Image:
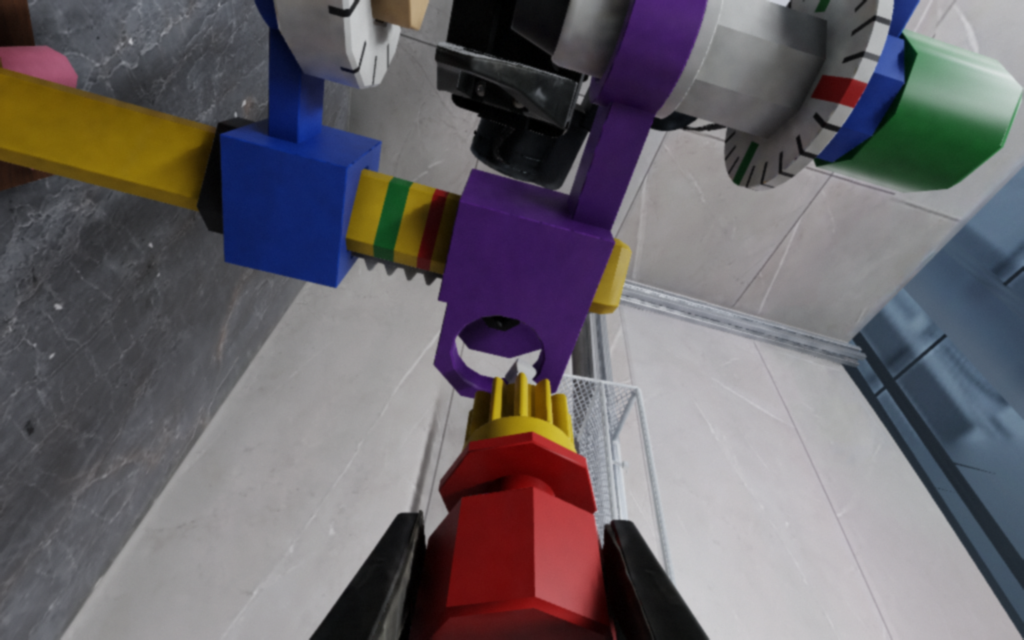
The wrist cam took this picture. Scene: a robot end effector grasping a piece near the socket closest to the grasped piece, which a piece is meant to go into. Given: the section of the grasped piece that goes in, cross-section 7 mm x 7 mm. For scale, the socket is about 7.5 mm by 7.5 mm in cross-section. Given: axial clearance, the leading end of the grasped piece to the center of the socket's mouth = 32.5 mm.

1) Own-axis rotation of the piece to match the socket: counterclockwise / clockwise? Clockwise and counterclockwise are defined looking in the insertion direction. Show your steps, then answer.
Across its leading end, its midline runs from (513, 361) to (528, 369)
Matched to the socket, that would run from (514, 360) to (526, 371)
So it's rolled about 15° counterclockwise
Answer: clockwise

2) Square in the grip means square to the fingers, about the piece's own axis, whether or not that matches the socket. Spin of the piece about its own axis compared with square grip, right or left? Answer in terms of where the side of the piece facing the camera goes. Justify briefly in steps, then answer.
Across its leading end, its midline runs from (513, 361) to (528, 369)
Square in the fingers, that would run from (511, 365) to (529, 366)
So it's rolled about 31° right
Answer: right

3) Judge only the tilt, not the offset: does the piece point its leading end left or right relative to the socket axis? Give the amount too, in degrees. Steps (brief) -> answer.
Leading end at (520, 365)
50 mm back along its center line: (518, 495)
If it were straight, that would be at (518, 499)
The difference has a component of 0.0 px left
At about 4.58 px/mm, that's 0.0 / 4.58 = 0.0 mm
Its tail end leans asin(0.0 / 50) = 0° that way
Answer: 0°

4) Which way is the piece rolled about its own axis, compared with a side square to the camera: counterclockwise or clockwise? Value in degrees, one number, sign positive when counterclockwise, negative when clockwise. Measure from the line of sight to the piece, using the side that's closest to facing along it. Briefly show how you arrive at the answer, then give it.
Across its leading end, its midline runs from (513, 361) to (528, 369)
Square to the camera, that would run from (511, 365) to (529, 366)
So it's rolled about 31° clockwise
Answer: -31

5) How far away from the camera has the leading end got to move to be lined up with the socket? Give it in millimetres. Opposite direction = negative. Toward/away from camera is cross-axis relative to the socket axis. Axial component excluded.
0.0

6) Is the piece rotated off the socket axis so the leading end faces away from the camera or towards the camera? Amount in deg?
away, 1°

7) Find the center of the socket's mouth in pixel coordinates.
(501, 312)

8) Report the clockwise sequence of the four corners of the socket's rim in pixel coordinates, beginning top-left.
(486, 311), (501, 299), (516, 312), (501, 325)

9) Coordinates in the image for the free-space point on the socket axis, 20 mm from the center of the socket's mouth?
(498, 342)

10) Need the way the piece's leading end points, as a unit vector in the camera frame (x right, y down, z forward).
[0.03, -0.48, 0.87]
